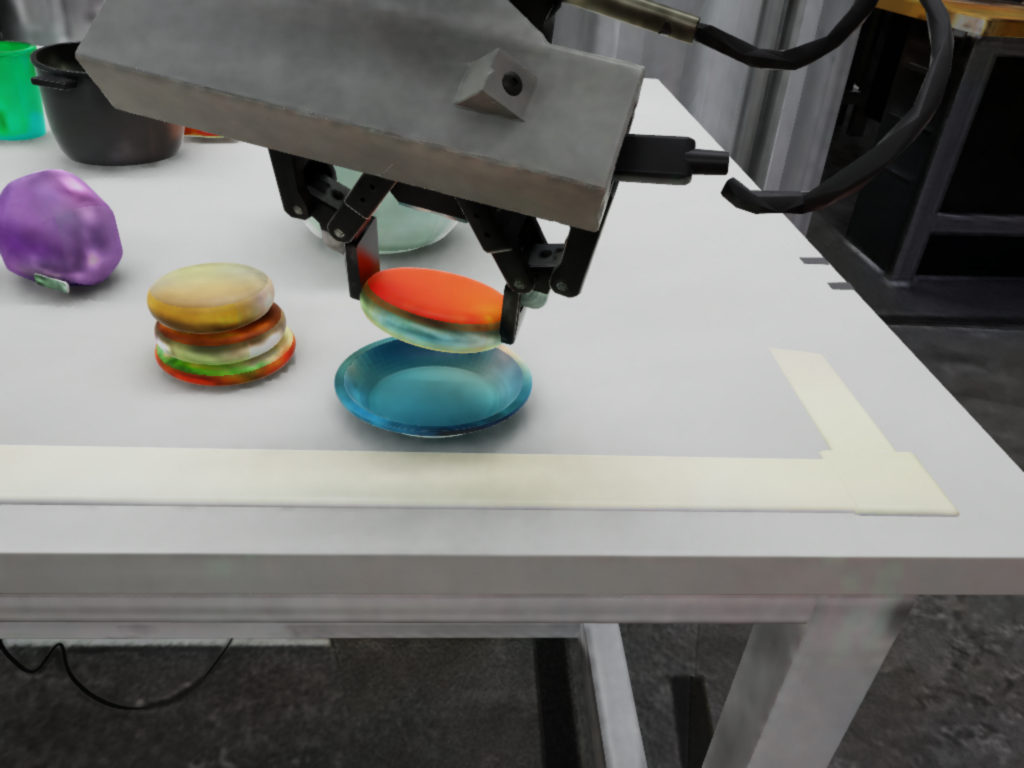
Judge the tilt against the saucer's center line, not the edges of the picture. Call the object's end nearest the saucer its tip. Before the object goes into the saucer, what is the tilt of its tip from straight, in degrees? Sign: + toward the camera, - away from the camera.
+6°
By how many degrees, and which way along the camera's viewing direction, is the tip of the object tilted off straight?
6° toward the camera
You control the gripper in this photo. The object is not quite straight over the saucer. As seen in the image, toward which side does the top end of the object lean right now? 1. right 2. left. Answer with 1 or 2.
1
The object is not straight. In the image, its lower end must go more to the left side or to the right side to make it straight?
right
